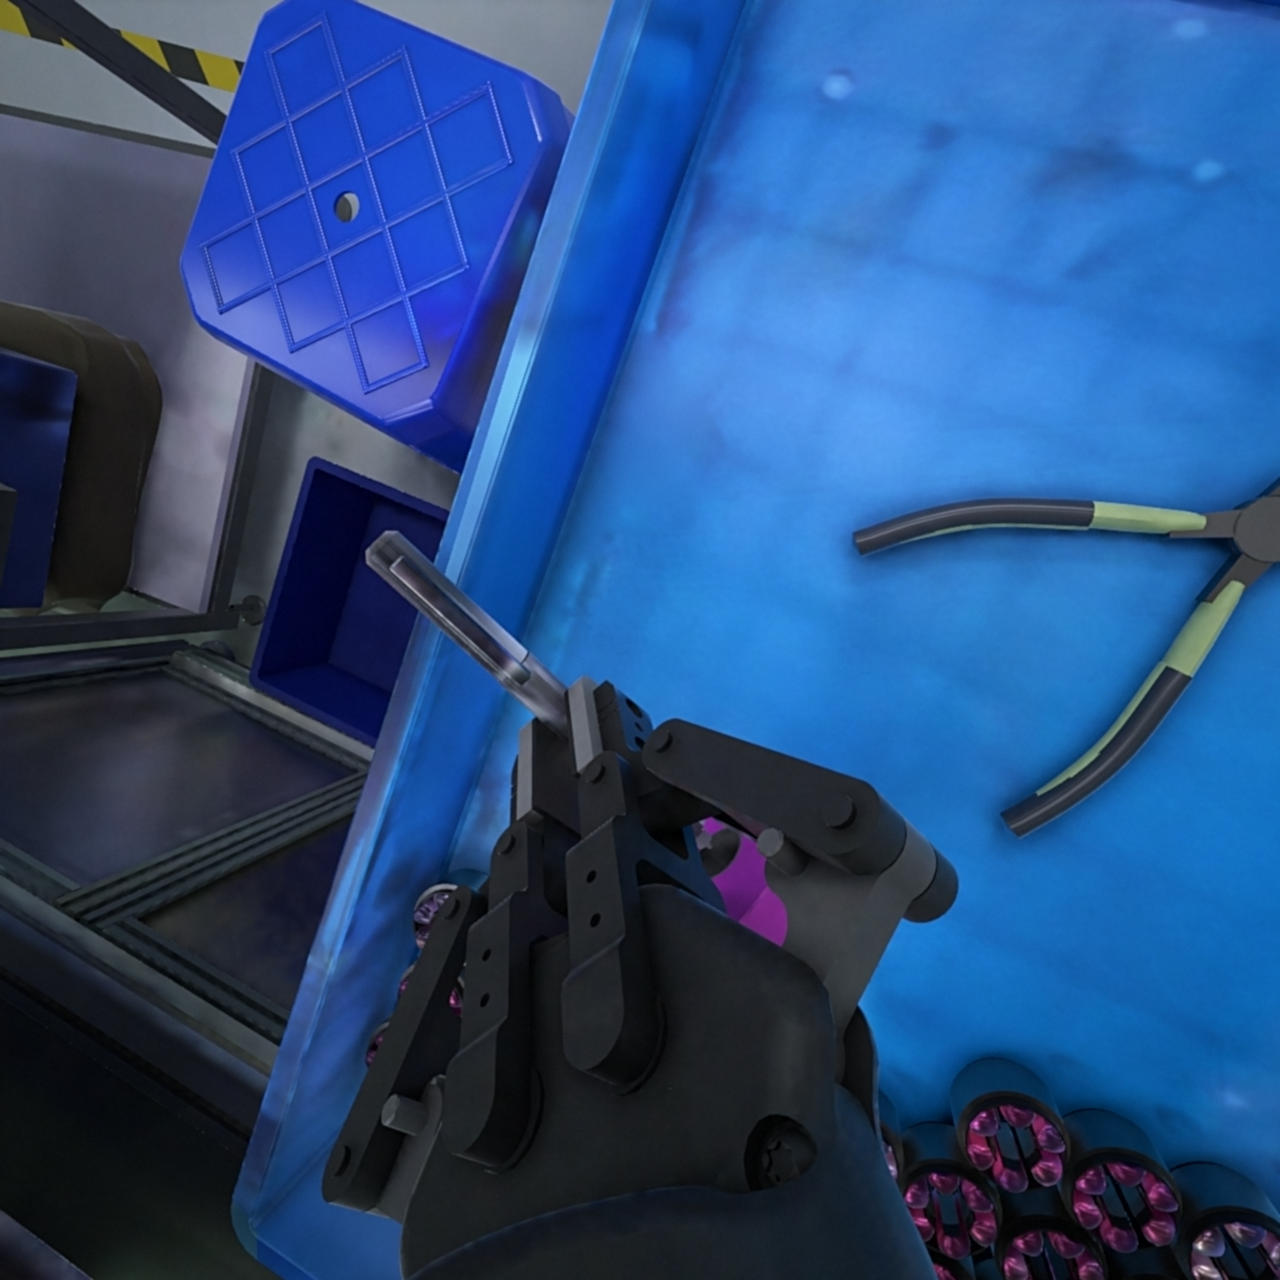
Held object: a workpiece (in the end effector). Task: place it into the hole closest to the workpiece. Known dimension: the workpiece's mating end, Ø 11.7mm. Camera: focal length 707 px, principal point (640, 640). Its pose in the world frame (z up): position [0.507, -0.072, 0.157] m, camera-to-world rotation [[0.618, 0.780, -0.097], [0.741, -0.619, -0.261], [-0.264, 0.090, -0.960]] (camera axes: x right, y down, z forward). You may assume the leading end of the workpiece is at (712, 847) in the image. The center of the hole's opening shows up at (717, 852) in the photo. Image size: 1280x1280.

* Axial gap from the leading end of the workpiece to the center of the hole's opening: 1.3 mm
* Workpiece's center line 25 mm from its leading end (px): (656, 797)
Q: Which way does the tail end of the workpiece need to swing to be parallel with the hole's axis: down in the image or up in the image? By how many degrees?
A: 1° up
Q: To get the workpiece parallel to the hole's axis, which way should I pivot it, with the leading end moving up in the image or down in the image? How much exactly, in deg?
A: 1° down
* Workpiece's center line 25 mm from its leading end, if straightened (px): (656, 796)
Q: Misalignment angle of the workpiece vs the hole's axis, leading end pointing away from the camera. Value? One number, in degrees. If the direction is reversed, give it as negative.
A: 1
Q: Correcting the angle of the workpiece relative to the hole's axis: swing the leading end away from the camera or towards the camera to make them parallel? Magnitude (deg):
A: 1° towards
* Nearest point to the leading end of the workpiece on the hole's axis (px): (714, 850)
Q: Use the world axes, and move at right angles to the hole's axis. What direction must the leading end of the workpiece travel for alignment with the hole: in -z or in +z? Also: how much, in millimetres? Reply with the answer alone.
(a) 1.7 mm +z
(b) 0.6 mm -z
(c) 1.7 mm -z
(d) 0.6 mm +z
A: a
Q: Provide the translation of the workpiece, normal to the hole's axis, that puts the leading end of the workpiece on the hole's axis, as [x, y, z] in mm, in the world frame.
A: [0.7, 0.8, 1.7]
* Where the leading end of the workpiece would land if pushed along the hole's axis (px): (714, 850)
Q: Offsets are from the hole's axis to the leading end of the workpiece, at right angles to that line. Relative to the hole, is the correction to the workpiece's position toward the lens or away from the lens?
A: Toward the lens
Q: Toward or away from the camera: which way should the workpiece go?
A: Toward the camera
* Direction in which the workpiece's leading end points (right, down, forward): [0.68, 0.67, 0.30]
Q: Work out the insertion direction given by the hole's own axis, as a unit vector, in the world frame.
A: [0.92, 0.00, -0.39]
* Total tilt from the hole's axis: 1°
